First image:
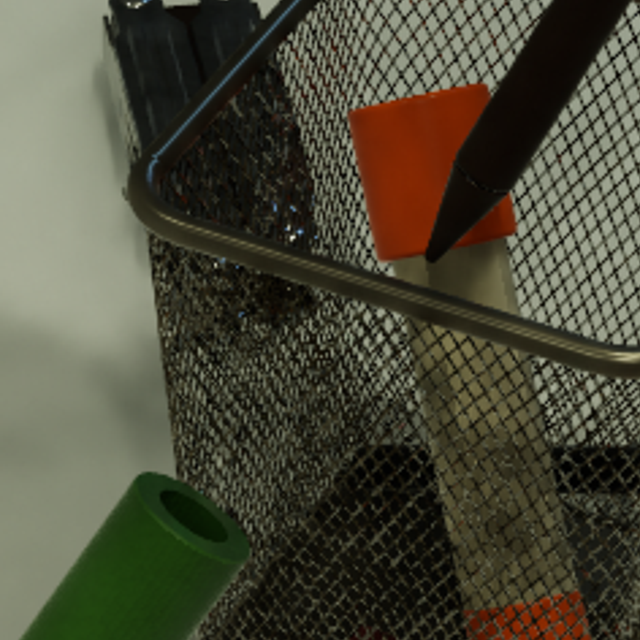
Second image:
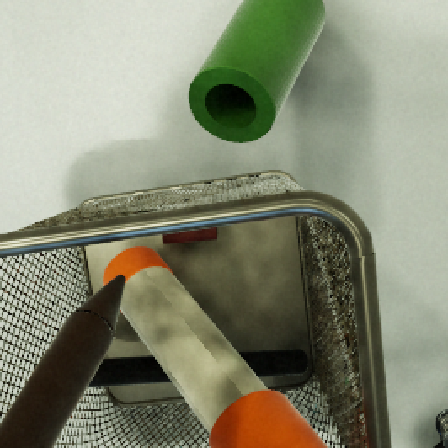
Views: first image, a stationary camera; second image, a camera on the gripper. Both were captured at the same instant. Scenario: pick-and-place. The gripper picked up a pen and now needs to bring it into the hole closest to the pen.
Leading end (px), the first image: [429, 259]
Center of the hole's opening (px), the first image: [193, 516]
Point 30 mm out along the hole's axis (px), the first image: [299, 370]
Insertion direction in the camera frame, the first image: [-0.54, 0.76, 0.36]
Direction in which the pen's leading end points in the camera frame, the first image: [-0.46, 0.78, 0.43]
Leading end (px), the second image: [121, 277]
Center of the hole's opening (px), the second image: [230, 106]
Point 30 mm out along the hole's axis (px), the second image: [185, 185]
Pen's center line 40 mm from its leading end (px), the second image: [39, 414]
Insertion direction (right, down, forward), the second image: [0.41, -0.69, 0.59]
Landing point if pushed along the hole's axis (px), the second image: [212, 119]
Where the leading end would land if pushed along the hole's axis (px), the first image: [229, 533]

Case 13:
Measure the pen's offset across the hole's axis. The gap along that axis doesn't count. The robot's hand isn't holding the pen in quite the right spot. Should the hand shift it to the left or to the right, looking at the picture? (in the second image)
It should shift it to the right.

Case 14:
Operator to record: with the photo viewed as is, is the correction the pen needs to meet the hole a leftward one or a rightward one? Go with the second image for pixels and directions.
Rightward

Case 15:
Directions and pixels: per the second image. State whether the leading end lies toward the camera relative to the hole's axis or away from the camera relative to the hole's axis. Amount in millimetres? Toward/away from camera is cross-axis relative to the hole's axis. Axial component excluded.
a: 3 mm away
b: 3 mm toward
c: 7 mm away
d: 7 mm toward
c

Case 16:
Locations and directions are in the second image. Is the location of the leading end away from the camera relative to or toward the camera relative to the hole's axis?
Away

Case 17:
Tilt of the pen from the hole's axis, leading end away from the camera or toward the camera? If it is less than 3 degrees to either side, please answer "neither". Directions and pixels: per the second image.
Away

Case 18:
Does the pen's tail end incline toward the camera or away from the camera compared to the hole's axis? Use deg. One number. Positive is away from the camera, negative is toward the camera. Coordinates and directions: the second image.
-6

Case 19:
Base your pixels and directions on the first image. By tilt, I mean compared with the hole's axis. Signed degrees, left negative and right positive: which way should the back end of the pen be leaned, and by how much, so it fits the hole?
+4°

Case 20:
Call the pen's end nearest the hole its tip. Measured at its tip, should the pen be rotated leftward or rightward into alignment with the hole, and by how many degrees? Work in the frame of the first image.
Leftward, 4°

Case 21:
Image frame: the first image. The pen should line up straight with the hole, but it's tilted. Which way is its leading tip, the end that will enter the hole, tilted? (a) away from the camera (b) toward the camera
a

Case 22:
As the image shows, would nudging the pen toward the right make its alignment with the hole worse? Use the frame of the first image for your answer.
Yes

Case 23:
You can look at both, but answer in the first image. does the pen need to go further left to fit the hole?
yes
